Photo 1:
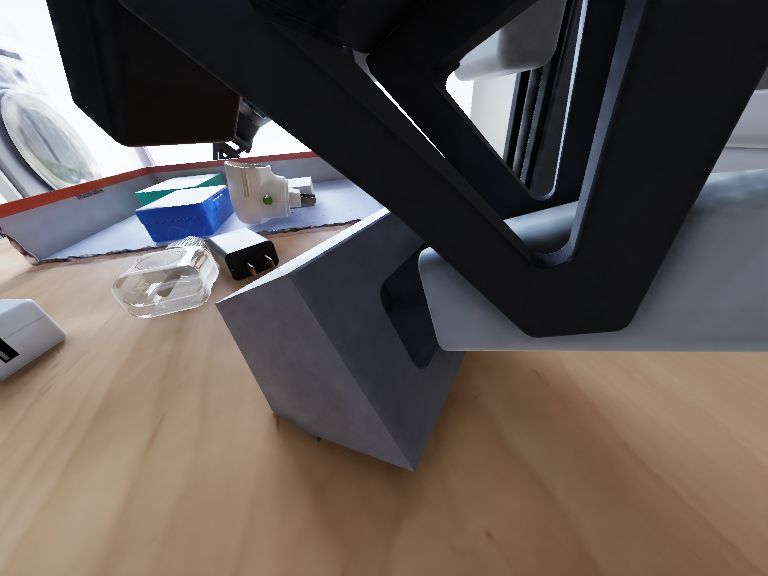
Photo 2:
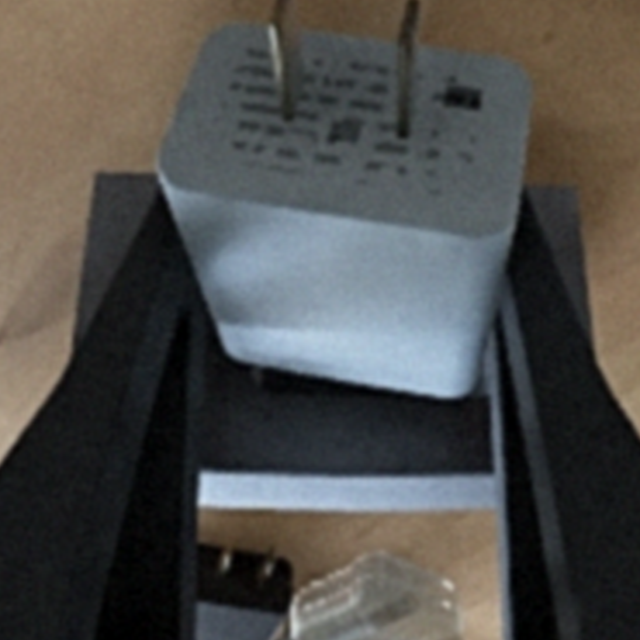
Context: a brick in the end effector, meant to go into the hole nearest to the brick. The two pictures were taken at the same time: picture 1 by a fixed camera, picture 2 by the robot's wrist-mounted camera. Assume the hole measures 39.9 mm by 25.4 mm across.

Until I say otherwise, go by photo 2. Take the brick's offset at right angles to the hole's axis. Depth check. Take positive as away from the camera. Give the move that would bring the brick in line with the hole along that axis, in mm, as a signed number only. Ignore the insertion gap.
+0.9
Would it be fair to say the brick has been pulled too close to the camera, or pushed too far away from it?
pulled
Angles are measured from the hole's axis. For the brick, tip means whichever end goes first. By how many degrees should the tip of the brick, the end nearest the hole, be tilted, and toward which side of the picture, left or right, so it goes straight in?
5.8° to the left
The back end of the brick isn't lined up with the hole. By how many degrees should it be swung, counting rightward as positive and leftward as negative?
+5.8°
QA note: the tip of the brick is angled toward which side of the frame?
Right
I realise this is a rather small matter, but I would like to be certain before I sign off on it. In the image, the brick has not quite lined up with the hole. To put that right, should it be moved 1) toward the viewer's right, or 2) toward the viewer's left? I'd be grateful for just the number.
1
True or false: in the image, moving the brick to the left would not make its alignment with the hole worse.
False
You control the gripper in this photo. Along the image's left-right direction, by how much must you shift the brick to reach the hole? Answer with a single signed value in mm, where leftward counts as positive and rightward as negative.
-3.2 mm
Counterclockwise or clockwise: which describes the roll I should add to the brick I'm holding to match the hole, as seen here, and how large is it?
Counterclockwise, 11.5°.
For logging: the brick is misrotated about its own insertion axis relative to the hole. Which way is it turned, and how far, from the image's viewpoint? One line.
clockwise 11.5 degrees
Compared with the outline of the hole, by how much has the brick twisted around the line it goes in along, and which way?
Clockwise, 11.5°.
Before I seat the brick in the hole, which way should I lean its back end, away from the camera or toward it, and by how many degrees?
Toward the camera, by 4.4 degrees.
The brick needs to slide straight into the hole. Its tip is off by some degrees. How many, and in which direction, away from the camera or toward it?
4.4 degrees, toward the camera.
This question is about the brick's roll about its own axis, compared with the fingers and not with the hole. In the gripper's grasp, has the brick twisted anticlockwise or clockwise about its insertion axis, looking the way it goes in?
Clockwise
